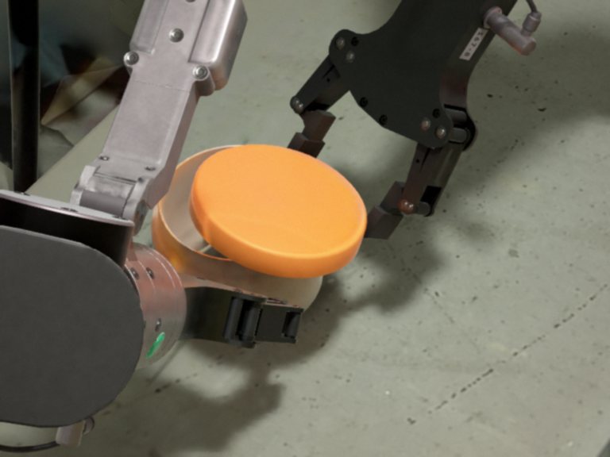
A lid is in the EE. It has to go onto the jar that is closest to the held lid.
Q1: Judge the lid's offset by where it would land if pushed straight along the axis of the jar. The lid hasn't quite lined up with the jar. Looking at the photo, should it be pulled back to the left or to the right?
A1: It should be pulled back to the left.

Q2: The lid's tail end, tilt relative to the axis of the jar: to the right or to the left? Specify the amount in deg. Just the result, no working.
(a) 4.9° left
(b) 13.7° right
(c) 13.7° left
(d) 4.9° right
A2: b

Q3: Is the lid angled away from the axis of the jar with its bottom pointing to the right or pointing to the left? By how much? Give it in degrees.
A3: Left, 13.7°

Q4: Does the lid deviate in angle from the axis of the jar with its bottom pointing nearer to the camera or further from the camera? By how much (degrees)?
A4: Nearer, 9.2°

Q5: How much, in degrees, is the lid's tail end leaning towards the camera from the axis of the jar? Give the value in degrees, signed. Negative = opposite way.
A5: -9.2

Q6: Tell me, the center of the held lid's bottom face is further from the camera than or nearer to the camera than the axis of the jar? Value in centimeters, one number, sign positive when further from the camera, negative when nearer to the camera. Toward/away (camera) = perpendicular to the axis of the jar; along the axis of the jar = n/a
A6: -2.45
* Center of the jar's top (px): (237, 202)
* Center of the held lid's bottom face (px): (275, 218)
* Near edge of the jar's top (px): (237, 262)
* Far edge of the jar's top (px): (237, 144)
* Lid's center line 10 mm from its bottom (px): (280, 203)
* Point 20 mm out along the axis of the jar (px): (237, 175)
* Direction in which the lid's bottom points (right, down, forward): [-0.25, 0.76, 0.60]
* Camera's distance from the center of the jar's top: 106.6 cm
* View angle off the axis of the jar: 42.8°
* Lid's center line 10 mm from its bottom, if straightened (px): (275, 205)
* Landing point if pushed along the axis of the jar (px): (275, 236)
